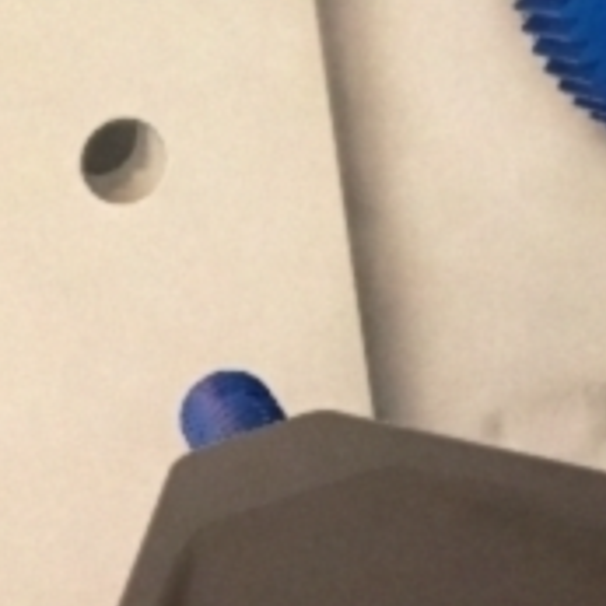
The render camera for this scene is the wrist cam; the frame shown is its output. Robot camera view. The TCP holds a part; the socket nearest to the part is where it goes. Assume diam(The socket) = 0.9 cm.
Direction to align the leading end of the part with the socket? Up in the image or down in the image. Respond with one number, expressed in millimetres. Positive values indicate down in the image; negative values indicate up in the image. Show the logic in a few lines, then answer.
Leading end at (225, 411), socket at (125, 161)
Gap along the axis ≈ 26.4 mm
Pushed straight in, it lands at (149, 306)
Its miss has a component of 146.8 px down in the image
Scale that way ≈ 9.23 px/mm
Offset = 146.8 / 9.23 = 15.9 mm
So: -15.9

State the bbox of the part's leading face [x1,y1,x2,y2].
[179, 366, 271, 455]

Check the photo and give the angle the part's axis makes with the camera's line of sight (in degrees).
30

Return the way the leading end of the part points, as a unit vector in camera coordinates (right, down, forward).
[-0.24, -0.15, 0.96]
